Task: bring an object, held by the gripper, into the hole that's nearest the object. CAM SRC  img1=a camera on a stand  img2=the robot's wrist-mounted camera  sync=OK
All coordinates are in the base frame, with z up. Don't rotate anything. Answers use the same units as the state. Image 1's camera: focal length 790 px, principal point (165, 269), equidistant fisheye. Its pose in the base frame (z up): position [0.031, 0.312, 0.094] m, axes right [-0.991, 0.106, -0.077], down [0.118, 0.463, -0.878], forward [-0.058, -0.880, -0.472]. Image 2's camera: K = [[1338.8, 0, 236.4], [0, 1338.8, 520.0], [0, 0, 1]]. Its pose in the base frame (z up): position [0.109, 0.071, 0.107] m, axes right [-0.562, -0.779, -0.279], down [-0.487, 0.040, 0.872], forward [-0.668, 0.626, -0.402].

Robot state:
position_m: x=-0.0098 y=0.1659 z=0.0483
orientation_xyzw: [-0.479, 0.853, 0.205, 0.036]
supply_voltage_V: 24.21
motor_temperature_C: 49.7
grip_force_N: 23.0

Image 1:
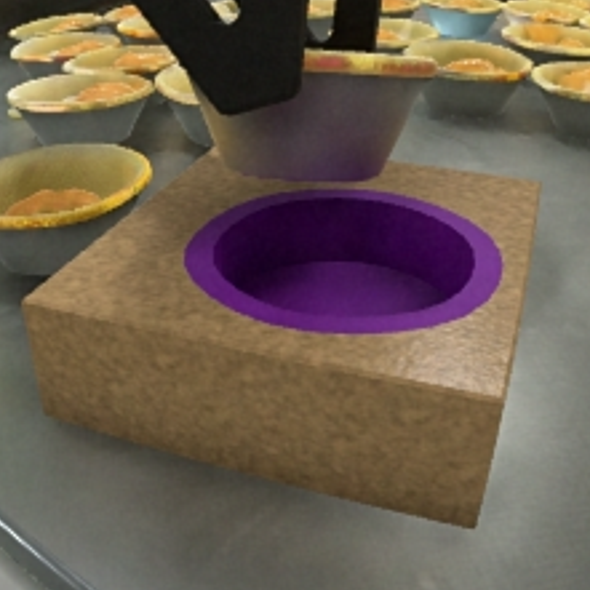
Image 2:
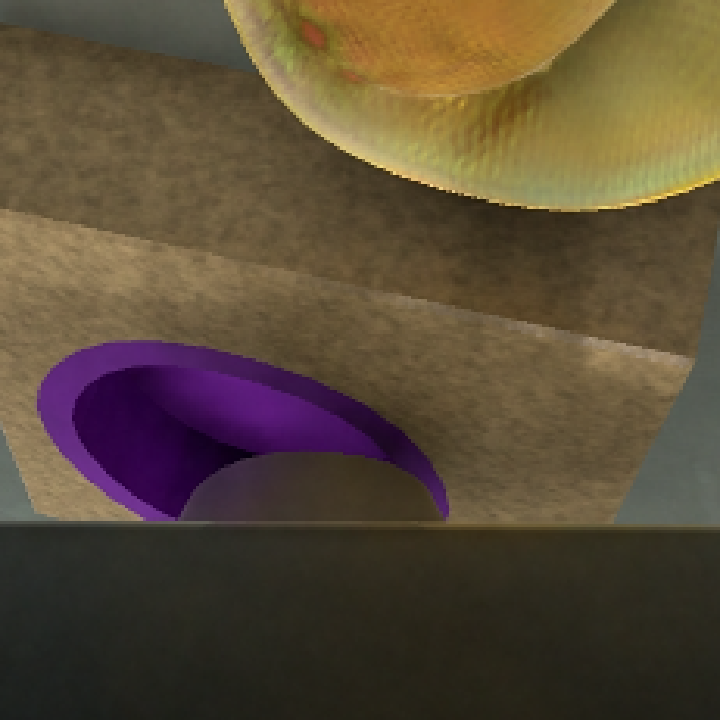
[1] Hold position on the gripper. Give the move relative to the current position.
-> x=0.0000 y=0.0000 z=0.0000
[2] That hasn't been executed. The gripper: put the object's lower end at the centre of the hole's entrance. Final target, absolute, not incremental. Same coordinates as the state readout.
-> x=-0.0133 y=0.1834 z=0.0392
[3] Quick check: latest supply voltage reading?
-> 24.21 V
